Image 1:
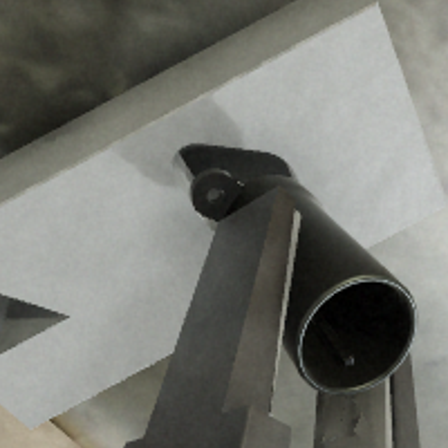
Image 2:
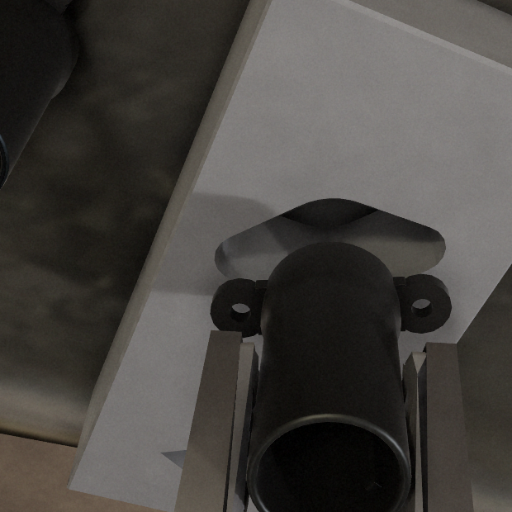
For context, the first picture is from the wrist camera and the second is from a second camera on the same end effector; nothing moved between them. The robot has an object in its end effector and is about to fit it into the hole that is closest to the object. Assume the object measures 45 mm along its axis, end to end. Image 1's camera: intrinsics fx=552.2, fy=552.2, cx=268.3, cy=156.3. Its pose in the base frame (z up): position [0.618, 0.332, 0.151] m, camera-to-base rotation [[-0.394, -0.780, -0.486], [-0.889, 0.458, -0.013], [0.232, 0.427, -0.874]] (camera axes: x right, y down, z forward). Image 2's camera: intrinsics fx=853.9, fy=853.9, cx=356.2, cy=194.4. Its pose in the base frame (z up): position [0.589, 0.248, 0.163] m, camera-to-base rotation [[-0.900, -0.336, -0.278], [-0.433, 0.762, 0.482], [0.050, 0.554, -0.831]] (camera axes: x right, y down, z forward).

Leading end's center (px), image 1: (268, 224)
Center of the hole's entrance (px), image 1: (248, 196)
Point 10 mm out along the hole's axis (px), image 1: (257, 217)
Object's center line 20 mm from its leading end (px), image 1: (300, 264)
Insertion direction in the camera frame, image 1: [-0.23, -0.43, 0.87]
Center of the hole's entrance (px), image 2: (330, 254)
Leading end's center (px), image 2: (331, 301)
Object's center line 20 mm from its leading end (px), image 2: (330, 368)
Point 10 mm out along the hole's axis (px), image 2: (331, 287)
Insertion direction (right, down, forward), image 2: [-0.05, -0.55, 0.83]
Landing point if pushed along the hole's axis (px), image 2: (329, 245)
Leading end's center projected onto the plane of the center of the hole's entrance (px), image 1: (253, 190)
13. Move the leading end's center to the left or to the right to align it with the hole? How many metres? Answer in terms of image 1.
0.0017 m left
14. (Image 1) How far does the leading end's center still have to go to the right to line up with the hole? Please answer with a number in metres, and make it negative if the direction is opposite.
-0.0017
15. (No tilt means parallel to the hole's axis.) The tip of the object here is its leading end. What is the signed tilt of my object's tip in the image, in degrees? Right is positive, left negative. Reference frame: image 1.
-8°
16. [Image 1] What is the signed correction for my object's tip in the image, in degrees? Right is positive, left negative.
8°
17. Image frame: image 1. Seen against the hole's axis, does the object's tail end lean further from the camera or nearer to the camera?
Nearer
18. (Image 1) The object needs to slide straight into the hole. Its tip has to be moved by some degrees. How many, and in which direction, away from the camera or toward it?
6 degrees, toward the camera.
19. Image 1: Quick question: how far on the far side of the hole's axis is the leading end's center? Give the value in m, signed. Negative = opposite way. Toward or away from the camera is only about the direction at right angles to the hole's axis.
-0.0013
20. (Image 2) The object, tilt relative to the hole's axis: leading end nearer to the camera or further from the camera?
Further
